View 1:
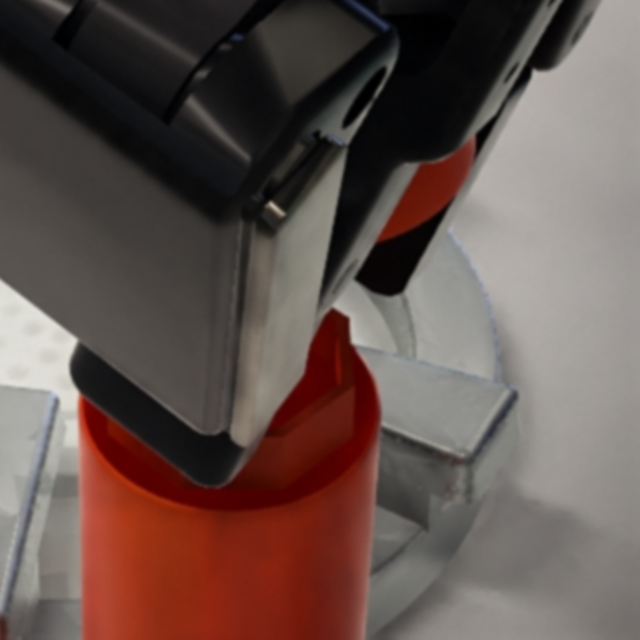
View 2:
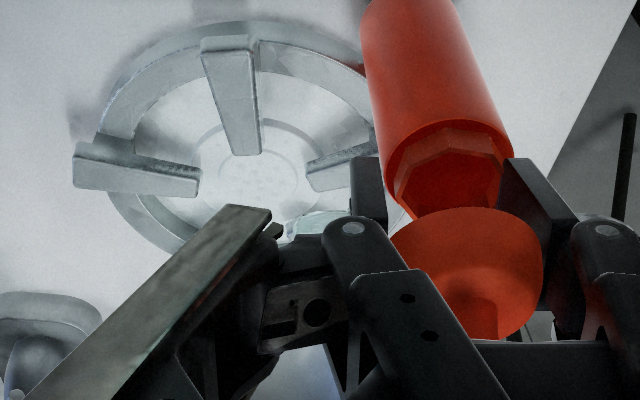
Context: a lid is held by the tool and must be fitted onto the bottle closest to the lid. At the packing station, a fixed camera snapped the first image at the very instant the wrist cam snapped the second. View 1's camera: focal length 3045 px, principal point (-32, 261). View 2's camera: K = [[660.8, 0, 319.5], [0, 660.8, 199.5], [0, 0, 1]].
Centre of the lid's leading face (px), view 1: (305, 142)
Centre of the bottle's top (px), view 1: (228, 352)
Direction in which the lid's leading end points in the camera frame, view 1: [0.06, 0.75, 0.66]
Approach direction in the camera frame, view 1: [0.06, 0.76, 0.65]
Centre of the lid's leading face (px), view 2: (456, 263)
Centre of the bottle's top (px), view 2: (452, 190)
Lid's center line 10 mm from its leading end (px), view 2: (464, 300)
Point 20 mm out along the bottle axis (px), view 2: (464, 249)
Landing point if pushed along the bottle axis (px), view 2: (439, 170)
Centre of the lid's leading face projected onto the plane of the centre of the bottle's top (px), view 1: (303, 354)
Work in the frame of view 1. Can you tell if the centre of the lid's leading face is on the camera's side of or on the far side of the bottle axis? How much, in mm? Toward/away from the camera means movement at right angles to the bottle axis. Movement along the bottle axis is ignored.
0.2 mm to the camera's side
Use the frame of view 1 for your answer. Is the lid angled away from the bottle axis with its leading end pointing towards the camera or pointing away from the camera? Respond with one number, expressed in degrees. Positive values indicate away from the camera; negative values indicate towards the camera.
0.8
